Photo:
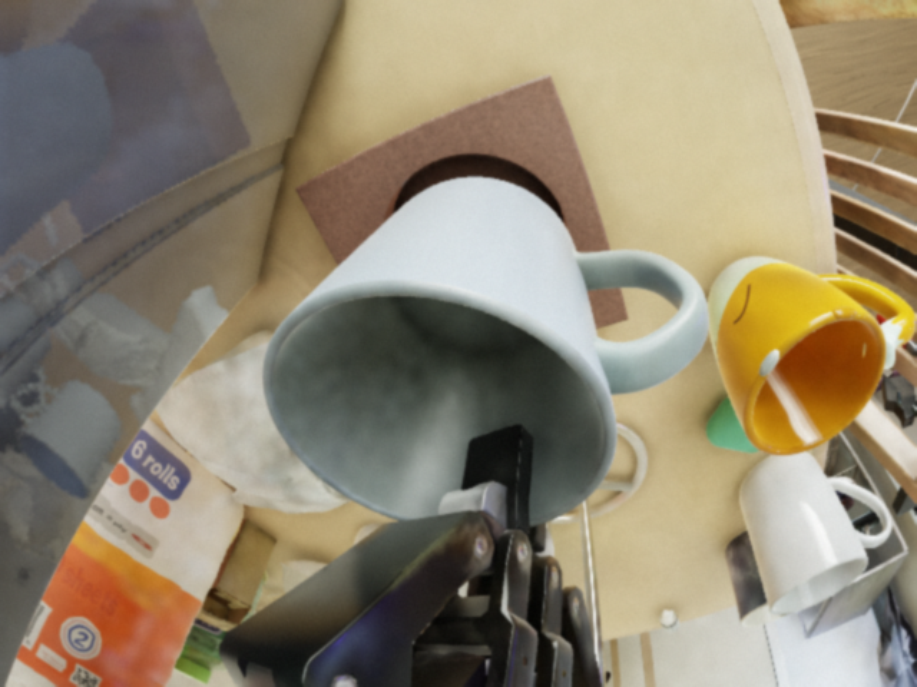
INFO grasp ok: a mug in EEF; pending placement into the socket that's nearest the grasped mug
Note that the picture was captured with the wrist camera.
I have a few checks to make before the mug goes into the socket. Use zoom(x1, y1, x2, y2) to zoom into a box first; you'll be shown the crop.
zoom(210, 130, 700, 620)
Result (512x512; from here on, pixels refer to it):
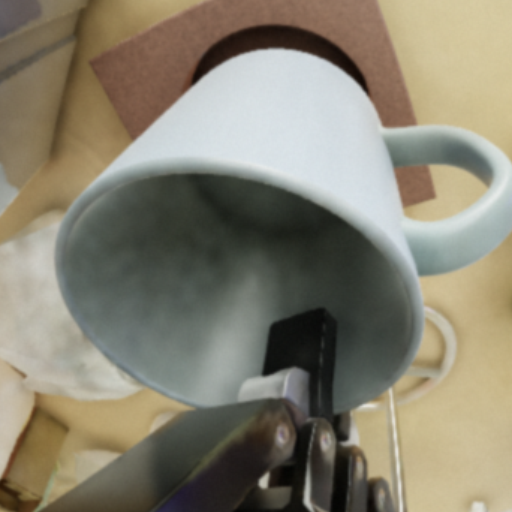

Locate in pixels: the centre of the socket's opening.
(275, 123)

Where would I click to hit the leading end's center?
(281, 147)

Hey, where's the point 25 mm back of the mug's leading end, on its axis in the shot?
(270, 182)

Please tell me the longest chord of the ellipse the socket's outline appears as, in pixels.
197

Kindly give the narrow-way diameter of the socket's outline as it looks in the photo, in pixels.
181

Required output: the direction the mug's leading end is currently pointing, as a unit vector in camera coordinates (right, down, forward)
[0.18, -0.61, 0.77]

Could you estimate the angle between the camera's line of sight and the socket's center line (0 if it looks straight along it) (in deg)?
21

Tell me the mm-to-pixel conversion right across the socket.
2.3

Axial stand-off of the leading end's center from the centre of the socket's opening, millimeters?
24.7 mm

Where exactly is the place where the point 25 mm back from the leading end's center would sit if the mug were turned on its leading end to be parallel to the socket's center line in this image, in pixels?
(276, 177)

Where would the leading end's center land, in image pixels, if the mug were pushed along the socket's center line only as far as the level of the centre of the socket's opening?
(284, 123)

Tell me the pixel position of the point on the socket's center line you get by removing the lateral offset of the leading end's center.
(270, 146)

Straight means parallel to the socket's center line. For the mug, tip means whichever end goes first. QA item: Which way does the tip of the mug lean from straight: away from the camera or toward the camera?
The tip leans 5° toward the camera.

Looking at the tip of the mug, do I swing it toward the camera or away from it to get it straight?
Away

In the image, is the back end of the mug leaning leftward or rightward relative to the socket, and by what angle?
Leftward, 4°

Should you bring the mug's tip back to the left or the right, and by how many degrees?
The left, 4°

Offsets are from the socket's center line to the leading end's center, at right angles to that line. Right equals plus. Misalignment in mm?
3.9 mm

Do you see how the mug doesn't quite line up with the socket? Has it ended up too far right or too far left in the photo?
It's ended up too far right.

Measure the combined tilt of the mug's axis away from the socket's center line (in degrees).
6
